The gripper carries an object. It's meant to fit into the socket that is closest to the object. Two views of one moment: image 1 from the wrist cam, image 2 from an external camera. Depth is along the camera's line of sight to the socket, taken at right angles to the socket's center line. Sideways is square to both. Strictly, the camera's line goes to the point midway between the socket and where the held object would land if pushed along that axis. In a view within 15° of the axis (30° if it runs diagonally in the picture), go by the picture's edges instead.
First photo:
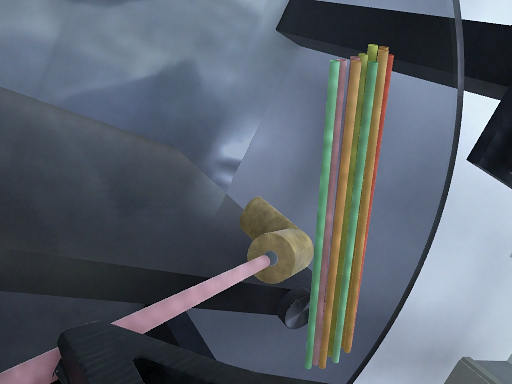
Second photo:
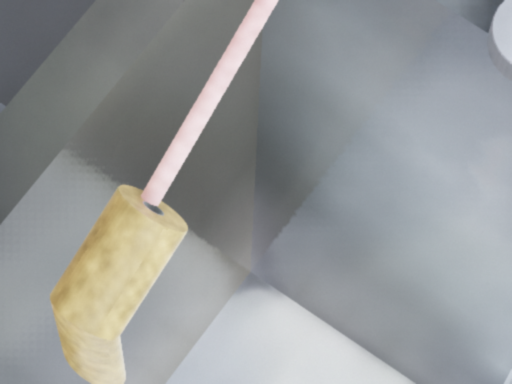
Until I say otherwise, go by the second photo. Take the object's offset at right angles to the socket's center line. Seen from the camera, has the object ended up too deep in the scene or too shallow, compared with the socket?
Too deep

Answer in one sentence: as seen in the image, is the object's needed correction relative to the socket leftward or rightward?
Its needed correction is rightward.

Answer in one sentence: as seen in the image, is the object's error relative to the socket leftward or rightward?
Its error is leftward.

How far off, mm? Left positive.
2 mm

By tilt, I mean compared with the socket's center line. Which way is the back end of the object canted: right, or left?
It's canted left.

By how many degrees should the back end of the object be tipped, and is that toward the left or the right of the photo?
2°, toward the right.
